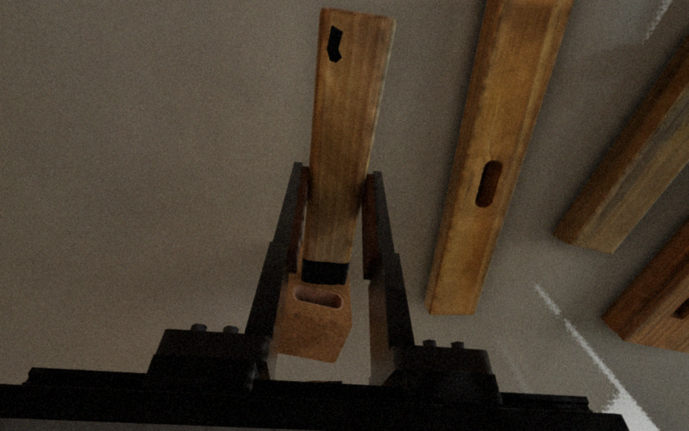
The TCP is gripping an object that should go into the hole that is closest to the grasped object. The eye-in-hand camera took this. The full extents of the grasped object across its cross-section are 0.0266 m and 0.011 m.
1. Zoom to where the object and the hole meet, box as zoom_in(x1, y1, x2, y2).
zoom_in(220, 130, 450, 360)
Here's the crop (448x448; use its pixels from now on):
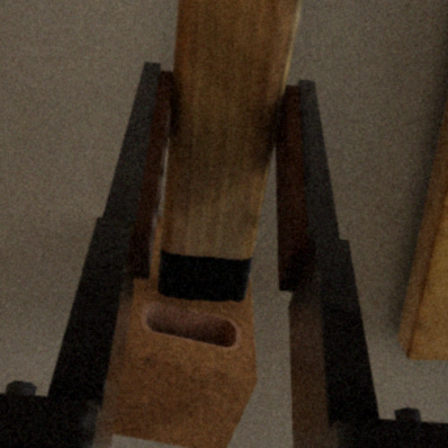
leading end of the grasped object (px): [201, 289]
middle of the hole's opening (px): [192, 325]
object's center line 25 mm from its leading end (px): [210, 228]
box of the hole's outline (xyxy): [146, 304, 236, 346]
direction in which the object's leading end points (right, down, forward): [-0.13, 0.80, 0.59]
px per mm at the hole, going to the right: 3.4
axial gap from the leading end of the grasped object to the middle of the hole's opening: 8.9 mm
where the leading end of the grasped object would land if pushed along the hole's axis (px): [193, 311]
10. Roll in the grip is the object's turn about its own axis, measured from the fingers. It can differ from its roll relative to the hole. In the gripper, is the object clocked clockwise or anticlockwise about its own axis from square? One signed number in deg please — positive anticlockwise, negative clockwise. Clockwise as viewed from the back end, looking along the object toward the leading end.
0
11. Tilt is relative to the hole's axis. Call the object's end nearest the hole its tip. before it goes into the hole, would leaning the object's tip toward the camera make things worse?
no
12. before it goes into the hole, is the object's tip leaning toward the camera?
no
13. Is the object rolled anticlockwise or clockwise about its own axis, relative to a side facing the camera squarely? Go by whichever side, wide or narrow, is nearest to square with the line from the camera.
anticlockwise
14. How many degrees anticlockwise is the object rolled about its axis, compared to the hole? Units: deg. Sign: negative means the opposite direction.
+1
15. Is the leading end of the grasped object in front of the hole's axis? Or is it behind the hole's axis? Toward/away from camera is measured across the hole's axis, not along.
behind
